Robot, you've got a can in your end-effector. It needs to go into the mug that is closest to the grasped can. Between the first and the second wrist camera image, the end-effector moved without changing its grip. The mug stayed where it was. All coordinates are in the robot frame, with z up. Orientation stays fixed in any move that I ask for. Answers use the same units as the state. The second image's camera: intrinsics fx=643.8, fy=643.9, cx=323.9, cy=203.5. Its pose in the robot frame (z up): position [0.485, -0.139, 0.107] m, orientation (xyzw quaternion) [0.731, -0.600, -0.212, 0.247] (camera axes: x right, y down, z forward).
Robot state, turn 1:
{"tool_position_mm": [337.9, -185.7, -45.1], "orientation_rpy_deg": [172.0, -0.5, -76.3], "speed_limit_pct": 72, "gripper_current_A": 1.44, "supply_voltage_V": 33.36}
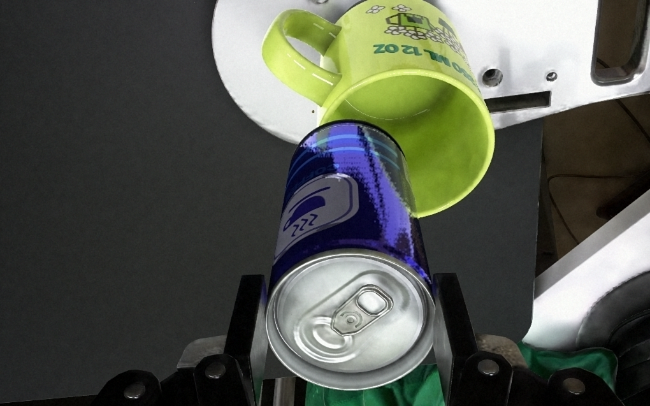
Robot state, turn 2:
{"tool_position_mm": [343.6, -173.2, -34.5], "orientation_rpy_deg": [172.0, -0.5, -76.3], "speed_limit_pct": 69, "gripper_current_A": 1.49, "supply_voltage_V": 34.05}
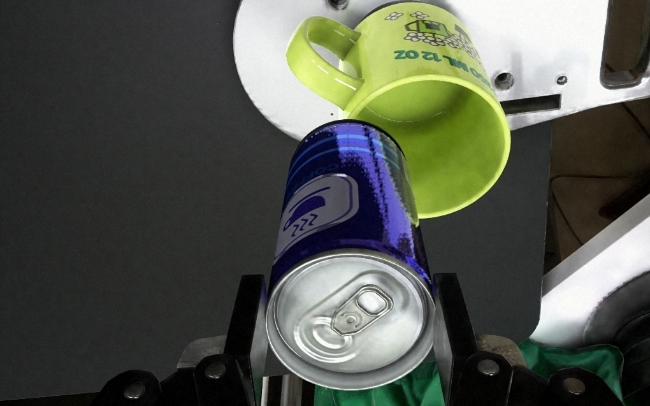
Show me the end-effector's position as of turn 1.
[337.9, -185.7, -45.1]
